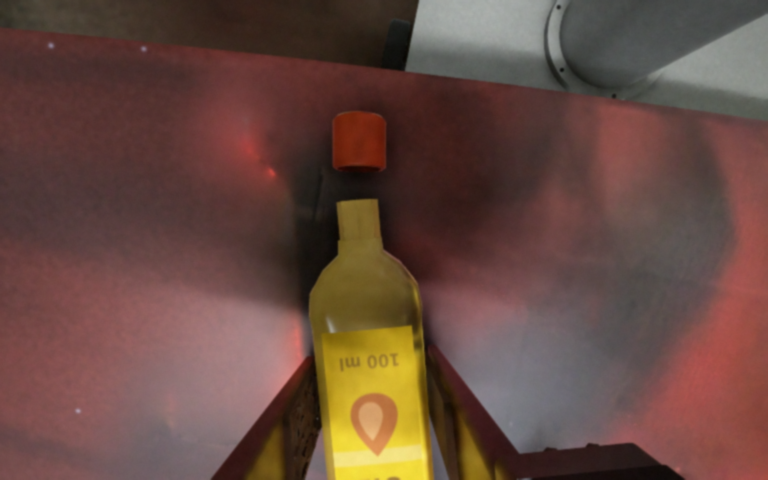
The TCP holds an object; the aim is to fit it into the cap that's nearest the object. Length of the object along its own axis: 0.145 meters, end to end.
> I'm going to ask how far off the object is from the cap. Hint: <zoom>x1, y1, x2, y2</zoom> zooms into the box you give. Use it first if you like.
<zoom>250, 130, 440, 320</zoom>
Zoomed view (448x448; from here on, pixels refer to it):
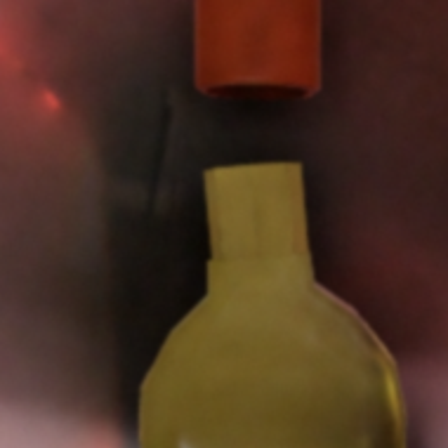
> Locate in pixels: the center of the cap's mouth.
(258, 92)
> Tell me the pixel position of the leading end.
(252, 167)
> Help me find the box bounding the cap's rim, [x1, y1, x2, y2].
[205, 84, 310, 99]
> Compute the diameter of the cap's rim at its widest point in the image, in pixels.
104
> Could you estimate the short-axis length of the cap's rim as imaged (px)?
15
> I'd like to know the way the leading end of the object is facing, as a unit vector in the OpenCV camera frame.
[-0.08, -0.99, -0.07]
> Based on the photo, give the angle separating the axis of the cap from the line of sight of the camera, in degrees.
82
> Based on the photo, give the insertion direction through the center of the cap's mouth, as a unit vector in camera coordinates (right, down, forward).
[0.01, -1.00, -0.07]
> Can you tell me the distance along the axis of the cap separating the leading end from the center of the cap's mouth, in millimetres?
12.3
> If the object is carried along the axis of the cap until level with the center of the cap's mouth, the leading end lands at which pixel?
(252, 90)
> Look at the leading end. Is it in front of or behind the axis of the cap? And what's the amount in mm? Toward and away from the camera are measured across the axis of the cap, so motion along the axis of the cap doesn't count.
Hard to tell from this view: somewhere between 9.0 mm in front and 3.0 mm behind. A closer look or another angle would help.
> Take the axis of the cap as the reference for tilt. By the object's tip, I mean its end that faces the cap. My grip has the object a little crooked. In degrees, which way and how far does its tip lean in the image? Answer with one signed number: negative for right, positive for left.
5°
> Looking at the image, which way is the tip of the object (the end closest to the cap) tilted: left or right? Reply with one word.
left
